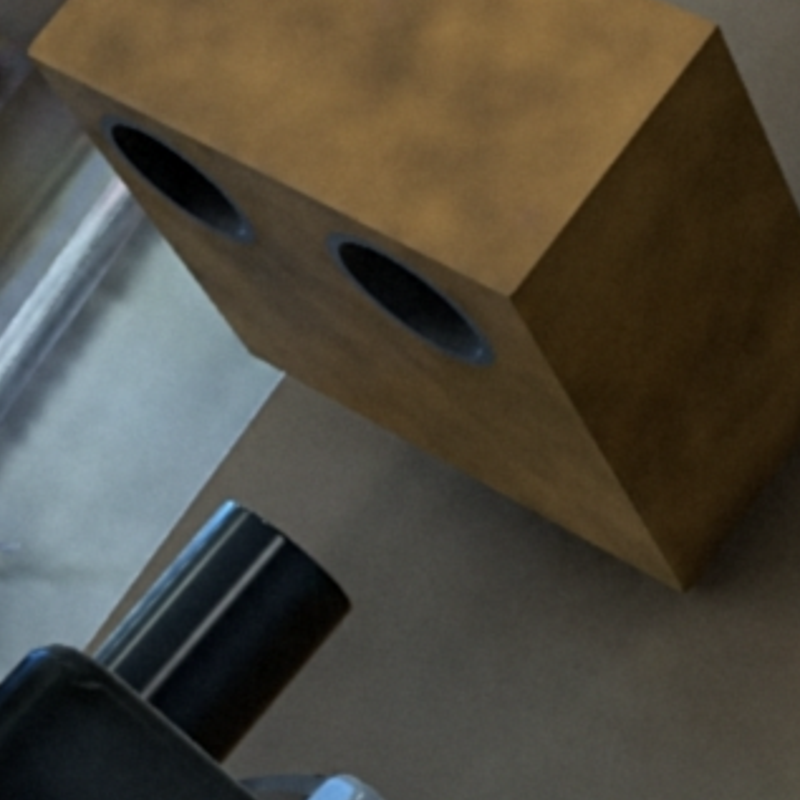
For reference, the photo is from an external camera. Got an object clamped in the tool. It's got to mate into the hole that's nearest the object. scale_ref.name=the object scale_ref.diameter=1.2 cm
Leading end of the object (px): (291, 553)
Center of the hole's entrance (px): (409, 300)
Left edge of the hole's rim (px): (338, 245)
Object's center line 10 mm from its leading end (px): (201, 659)
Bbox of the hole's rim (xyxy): [338, 242, 482, 357]
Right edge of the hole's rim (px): (480, 354)
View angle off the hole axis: 75 deg
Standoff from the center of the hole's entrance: 22.0 mm
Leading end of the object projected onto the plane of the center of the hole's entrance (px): (470, 319)
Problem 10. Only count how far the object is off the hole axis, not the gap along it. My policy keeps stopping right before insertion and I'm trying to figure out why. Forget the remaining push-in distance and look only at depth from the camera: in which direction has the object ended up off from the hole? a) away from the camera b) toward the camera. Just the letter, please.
b
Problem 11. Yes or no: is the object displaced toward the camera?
Yes
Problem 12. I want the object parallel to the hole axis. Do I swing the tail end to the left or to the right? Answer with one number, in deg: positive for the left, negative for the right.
-3
